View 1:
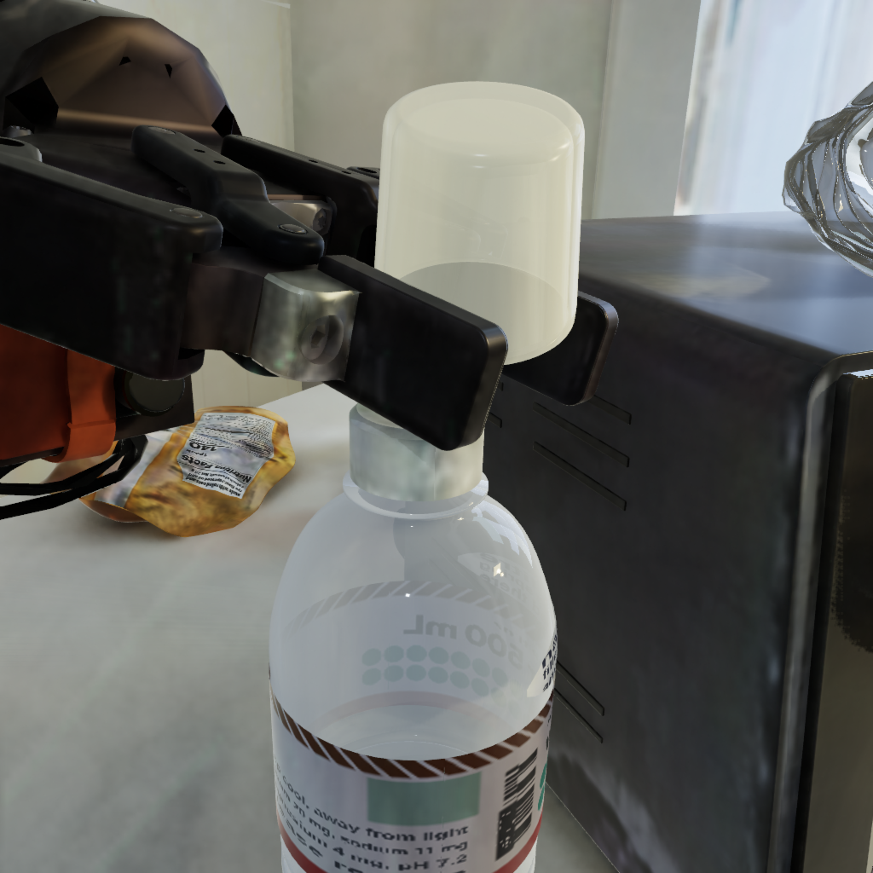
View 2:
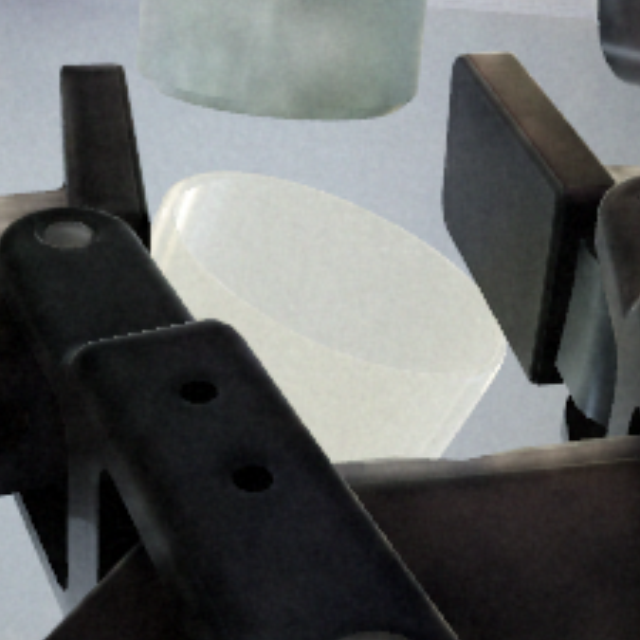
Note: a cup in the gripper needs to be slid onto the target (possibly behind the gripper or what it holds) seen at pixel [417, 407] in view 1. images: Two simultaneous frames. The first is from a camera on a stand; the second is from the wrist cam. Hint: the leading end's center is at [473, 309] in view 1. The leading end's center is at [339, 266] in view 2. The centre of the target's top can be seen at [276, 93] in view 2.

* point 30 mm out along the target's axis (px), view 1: [420, 255]
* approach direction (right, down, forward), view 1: [-0.03, 0.93, 0.37]
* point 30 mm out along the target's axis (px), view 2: [244, 383]
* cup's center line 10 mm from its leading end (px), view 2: [300, 344]
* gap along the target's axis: 19.1 mm
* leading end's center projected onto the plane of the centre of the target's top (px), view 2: [359, 86]
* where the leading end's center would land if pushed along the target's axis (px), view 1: [469, 401]

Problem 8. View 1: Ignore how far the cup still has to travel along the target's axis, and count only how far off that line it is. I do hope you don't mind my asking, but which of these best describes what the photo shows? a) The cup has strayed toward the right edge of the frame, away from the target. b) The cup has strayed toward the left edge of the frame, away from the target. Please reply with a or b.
a

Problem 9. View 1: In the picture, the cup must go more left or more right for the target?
More left

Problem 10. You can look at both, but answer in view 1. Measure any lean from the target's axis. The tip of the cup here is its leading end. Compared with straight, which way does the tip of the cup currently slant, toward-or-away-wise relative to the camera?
Away from the camera

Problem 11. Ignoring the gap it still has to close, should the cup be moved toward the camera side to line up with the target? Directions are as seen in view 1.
Yes

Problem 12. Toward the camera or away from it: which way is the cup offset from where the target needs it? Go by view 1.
Away

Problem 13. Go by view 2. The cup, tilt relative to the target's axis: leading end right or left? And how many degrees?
right, 18°

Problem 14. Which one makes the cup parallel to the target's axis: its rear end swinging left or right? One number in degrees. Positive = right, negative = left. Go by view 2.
+18
